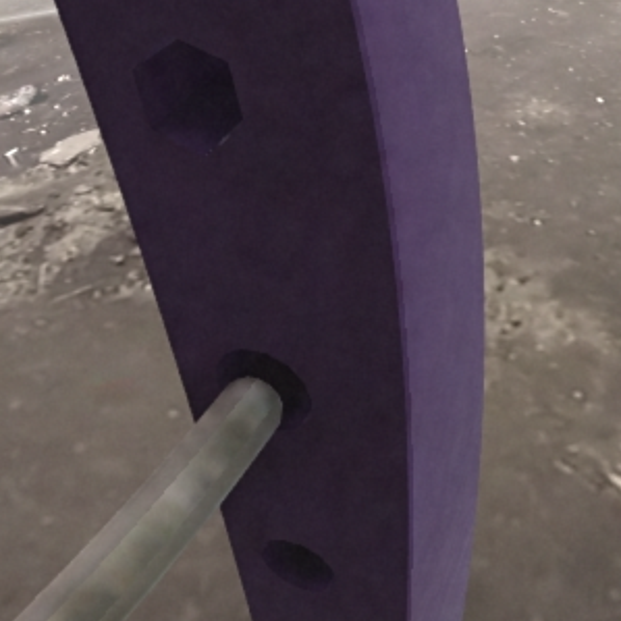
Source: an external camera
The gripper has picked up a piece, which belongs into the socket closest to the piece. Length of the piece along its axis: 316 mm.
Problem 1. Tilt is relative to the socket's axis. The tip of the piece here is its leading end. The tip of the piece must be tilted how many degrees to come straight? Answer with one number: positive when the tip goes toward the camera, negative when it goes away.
+3°
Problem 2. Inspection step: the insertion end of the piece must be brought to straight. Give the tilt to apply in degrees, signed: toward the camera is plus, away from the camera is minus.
3°
